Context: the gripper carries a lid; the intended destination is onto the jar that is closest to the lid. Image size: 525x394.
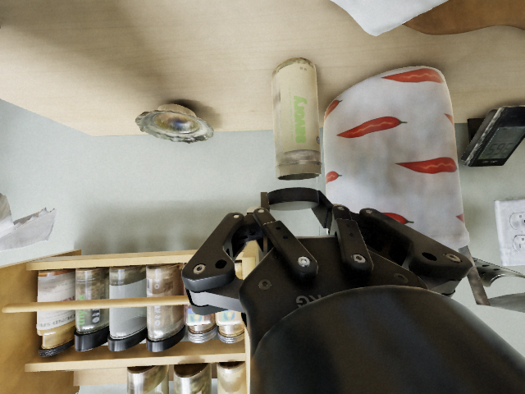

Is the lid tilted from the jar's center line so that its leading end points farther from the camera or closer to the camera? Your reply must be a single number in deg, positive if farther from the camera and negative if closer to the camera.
+11
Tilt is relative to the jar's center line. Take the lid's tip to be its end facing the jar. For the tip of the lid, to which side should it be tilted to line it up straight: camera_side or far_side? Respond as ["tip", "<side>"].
["tip", "camera_side"]
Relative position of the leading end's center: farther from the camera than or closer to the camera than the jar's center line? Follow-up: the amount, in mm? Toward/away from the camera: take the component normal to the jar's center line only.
Hard to tell from this view: probably between 25.0 mm closer and 1.0 mm farther. I'd look again from closer, or from another side.
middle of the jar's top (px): [298, 177]
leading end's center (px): [291, 194]
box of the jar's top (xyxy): [276, 172, 321, 180]
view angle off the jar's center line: 81°
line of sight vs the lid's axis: 76°
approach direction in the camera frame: [-0.04, -1.00, 0.05]
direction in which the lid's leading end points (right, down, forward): [-0.03, -0.97, 0.24]
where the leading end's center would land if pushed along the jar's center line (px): [290, 177]
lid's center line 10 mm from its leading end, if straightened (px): [291, 205]
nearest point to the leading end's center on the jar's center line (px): [299, 194]
